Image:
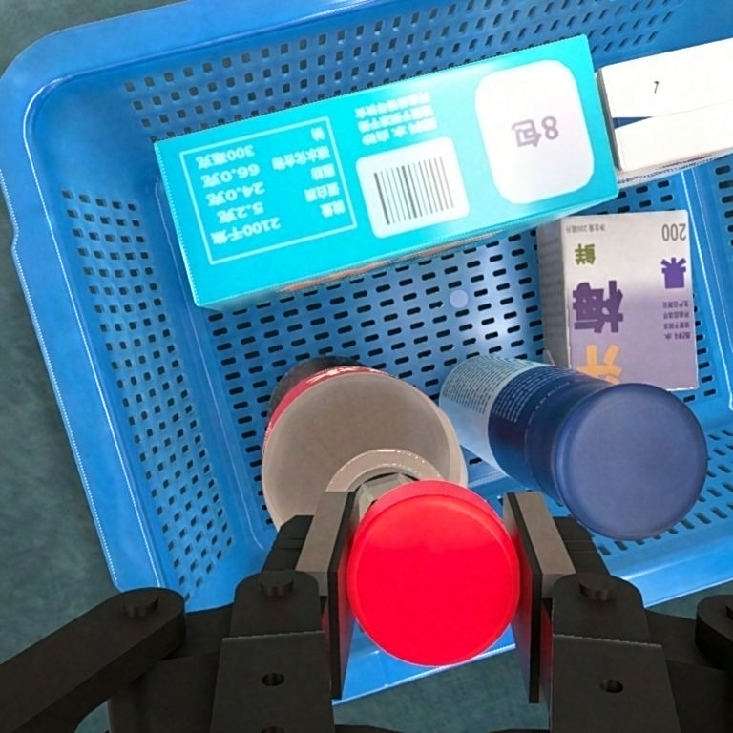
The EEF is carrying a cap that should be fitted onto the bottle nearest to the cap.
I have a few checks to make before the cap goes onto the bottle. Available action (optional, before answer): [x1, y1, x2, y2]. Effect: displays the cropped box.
[260, 380, 570, 690]
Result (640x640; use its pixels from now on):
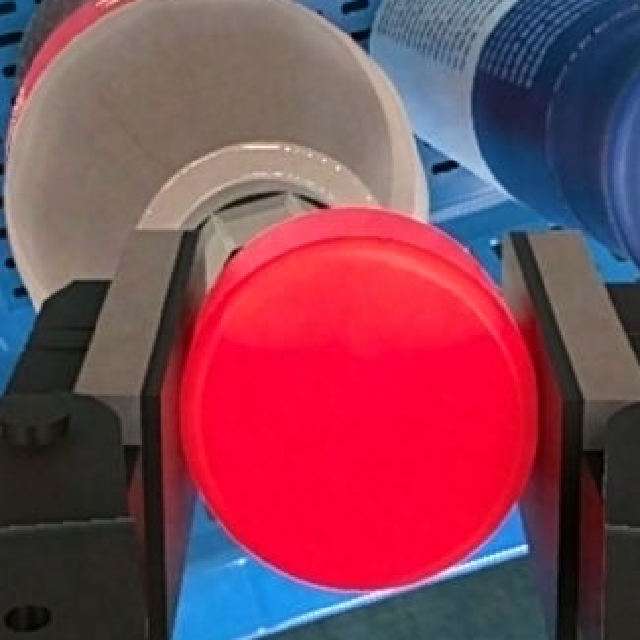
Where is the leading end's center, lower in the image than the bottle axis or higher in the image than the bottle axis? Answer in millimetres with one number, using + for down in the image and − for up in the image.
-4.0
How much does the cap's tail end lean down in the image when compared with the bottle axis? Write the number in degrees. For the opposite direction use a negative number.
-1
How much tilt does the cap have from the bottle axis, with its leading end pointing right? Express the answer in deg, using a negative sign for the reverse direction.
9
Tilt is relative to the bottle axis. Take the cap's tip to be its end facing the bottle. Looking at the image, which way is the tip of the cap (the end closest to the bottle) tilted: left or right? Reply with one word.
right
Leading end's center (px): (352,364)
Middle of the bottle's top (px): (292,326)
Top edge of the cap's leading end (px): (353,204)
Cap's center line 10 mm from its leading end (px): (356,396)
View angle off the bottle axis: 18°
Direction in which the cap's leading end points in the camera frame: [0.04, -0.04, 1.00]
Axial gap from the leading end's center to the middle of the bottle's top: 27.2 mm
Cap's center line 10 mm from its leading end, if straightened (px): (375,398)
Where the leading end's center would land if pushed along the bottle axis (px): (302,289)
